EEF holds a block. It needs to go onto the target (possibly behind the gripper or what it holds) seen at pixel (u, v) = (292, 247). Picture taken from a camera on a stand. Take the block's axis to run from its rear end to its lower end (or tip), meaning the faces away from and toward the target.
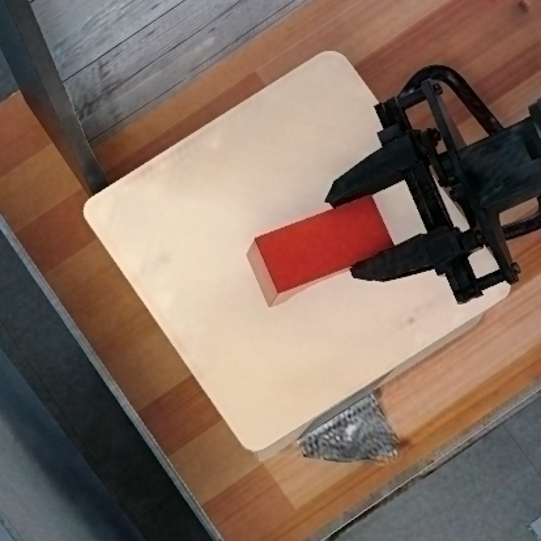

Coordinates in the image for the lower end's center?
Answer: (313, 259)
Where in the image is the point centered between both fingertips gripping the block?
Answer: (343, 237)
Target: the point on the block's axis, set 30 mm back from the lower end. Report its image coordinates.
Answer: (326, 242)
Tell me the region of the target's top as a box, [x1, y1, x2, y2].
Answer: [76, 37, 517, 465]
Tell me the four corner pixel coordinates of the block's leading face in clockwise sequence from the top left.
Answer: (244, 254), (358, 211), (382, 265), (268, 308)
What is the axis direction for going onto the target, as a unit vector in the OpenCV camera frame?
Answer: [0.10, 0.18, 0.98]
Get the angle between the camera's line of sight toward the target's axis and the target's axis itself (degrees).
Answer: 12°
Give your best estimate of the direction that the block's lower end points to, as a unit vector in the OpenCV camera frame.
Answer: [-0.08, 0.24, 0.97]
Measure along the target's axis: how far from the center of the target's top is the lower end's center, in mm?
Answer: Unclear when looking along the axis: probably 0 to 56 mm. A side view would settle it.
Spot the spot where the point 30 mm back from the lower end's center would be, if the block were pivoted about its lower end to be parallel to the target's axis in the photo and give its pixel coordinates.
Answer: (314, 246)
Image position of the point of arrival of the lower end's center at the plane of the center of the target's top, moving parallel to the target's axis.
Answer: (313, 264)
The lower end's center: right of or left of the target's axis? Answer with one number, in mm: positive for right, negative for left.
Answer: 9.9
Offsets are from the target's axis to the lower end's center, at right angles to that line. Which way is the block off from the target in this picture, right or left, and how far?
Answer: Right, 9.9 mm
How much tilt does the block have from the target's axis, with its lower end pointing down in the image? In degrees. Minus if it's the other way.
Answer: 3
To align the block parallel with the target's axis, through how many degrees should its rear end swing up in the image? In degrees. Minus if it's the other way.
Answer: -3
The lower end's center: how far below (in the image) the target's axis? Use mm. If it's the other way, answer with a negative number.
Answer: 8.8
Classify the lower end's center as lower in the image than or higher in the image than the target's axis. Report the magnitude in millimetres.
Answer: lower, 8.8 mm
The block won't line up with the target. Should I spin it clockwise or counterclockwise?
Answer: Spin it 10° counterclockwise.
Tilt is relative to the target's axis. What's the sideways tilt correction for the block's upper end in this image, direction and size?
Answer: Left, 10°
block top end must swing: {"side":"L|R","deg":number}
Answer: {"side":"L","deg":10}
